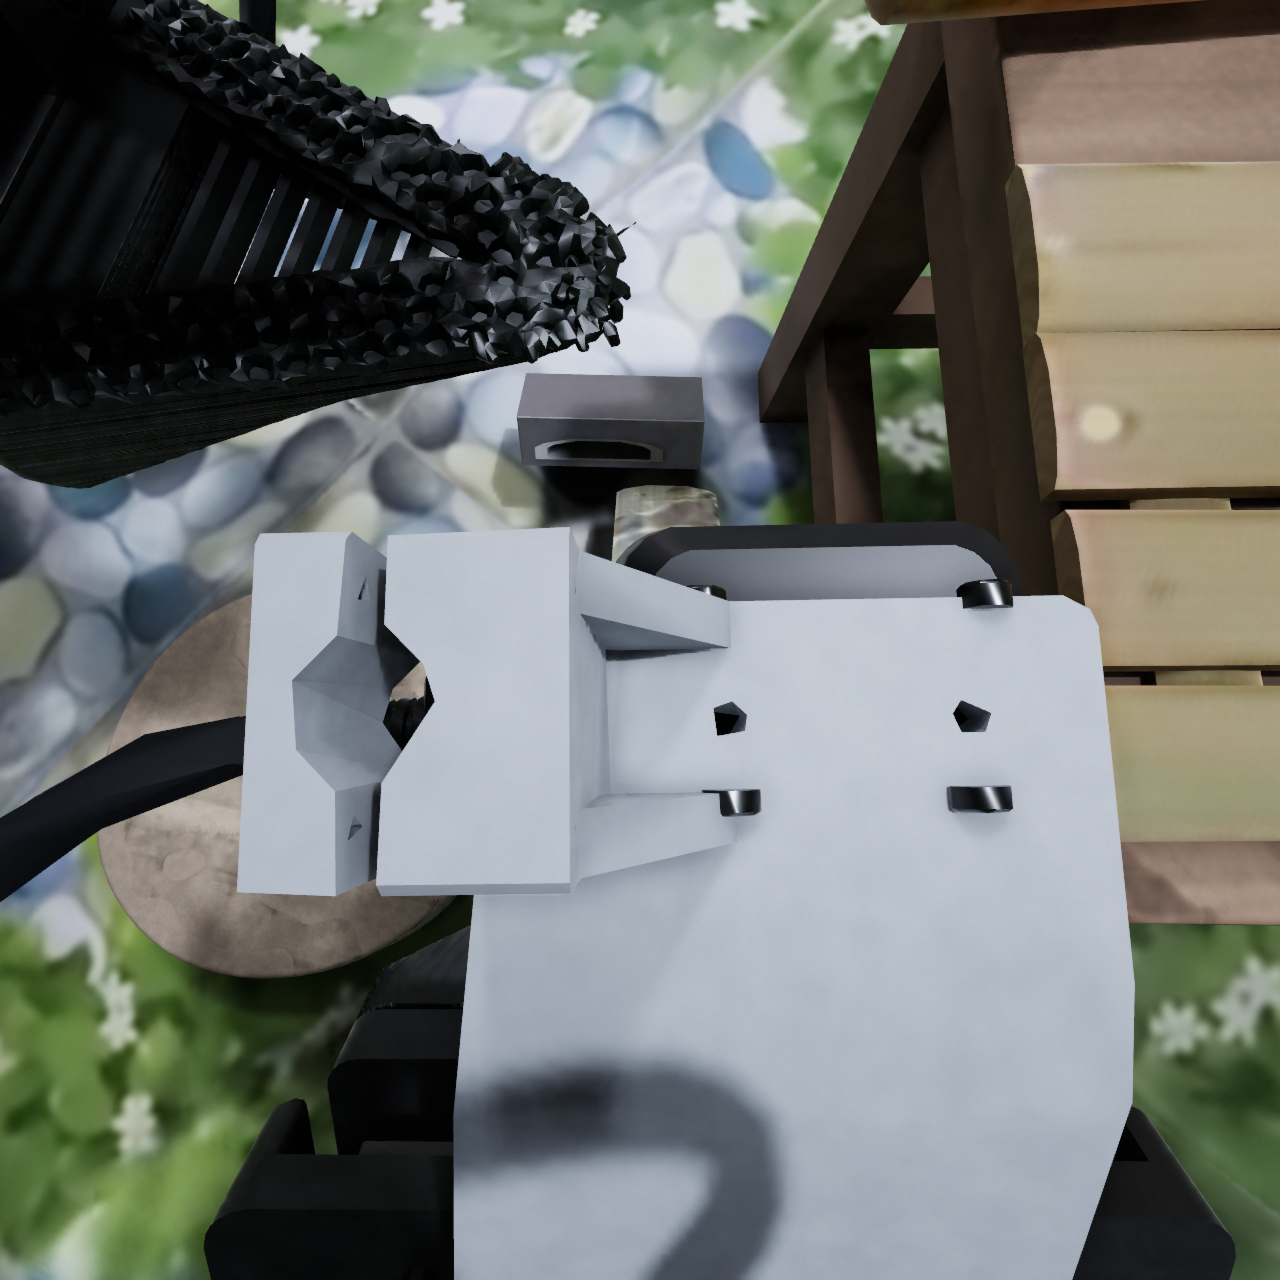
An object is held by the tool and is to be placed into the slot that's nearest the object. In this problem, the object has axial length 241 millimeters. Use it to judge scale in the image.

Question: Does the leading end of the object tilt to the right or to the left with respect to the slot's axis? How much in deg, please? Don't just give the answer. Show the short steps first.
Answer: Leading end at (666, 494)
30 mm back along its center line: (667, 524)
If it were straight, that would be at (666, 536)
The difference has a component of 0.2 px to the left
At about 2.27 px/mm, that's 0.2 / 2.27 = 0.1 mm
Its tail end leans asin(0.1 / 30) = 0° that way
=> 0 degrees

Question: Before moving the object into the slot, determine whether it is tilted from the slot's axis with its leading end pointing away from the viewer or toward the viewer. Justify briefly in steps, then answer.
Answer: If it were straight, the object would be seen about 38° from end-on
It's seen about 26° from end-on
Its tail end leans 38 - 26 = 12° toward the viewer, so its leading end points away from the viewer
=> Away

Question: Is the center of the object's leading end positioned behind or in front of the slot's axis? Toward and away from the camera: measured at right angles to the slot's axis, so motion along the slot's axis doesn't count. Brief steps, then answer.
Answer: Leading end at (666, 494), slot at (598, 450)
Gap along the axis ≈ 5.7 mm
Pushed straight in, it lands at (666, 486)
Its miss has a component of 33.5 px away from the viewer
Scale that way ≈ 1.79 px/mm
Offset = 33.5 / 1.79 = 18.7 mm
=> Behind

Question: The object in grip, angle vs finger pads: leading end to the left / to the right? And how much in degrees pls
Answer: 0 degrees

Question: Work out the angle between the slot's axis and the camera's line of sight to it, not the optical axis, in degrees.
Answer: 35

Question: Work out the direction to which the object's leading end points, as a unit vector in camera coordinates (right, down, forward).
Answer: [0.01, -0.60, 0.80]
